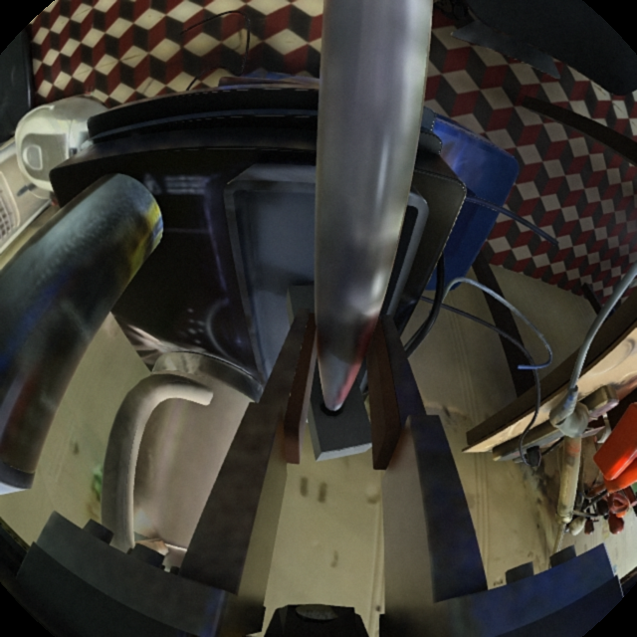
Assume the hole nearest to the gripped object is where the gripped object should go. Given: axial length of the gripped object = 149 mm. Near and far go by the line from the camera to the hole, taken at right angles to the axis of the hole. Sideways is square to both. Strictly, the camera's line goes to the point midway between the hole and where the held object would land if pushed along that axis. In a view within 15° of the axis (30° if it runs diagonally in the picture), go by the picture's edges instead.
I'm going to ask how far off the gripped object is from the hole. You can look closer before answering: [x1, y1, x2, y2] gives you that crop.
[290, 350, 390, 450]
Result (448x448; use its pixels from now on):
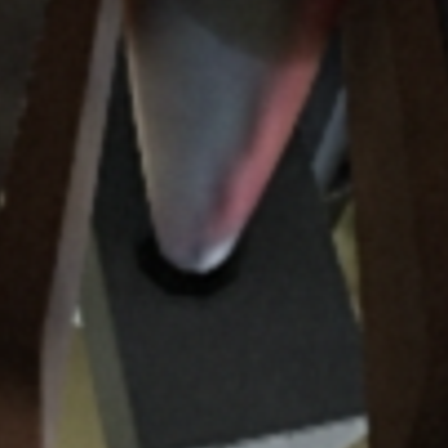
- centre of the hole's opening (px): (189, 241)
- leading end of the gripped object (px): (194, 234)
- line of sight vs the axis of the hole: 25 degrees
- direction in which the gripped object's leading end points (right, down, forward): [-0.03, 0.69, 0.73]
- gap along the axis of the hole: 3.0 mm
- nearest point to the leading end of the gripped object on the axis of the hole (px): (195, 230)
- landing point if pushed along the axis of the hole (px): (189, 246)

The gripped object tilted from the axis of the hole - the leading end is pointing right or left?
right

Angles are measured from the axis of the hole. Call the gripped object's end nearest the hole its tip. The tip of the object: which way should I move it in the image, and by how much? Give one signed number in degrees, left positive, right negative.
7°
